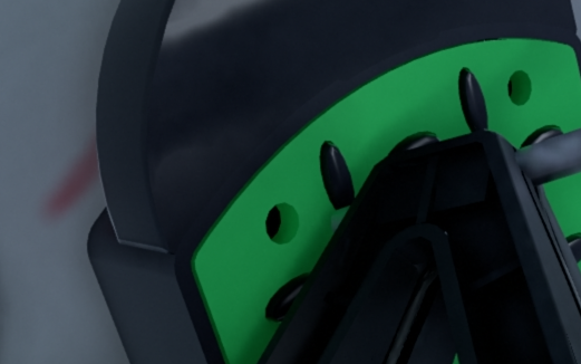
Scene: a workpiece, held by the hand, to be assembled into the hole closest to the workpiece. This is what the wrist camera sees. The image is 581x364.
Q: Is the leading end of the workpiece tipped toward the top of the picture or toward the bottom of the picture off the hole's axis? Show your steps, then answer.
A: Leading end at [341, 228]
20 mm back along its center line: [513, 172]
If it were straight, that would be at [481, 247]
The difference has a component of 81.5 px toward the top of the picture
At about 10.77 px/mm, that's 81.5 / 10.77 = 7.6 mm
Its tail end leans asin(7.6 / 20) = 22° that way, so its leading end points toward the bottom of the picture
Answer: Down

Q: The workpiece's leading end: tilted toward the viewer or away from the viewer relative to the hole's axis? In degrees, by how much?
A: 17° toward

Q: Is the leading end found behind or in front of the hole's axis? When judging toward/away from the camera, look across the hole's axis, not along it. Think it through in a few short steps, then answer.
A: Leading end at [341, 228], hole at [282, 223]
Gap along the axis ≈ 2.6 mm
Pushed straight in, it lands at [325, 226]
Its miss has a component of 43.2 px away from the viewer
Scale that way ≈ 7.53 px/mm
Offset = 43.2 / 7.53 = 5.7 mm
Answer: Behind
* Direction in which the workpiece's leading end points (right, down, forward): [-0.81, 0.28, 0.52]
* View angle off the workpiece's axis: 60°
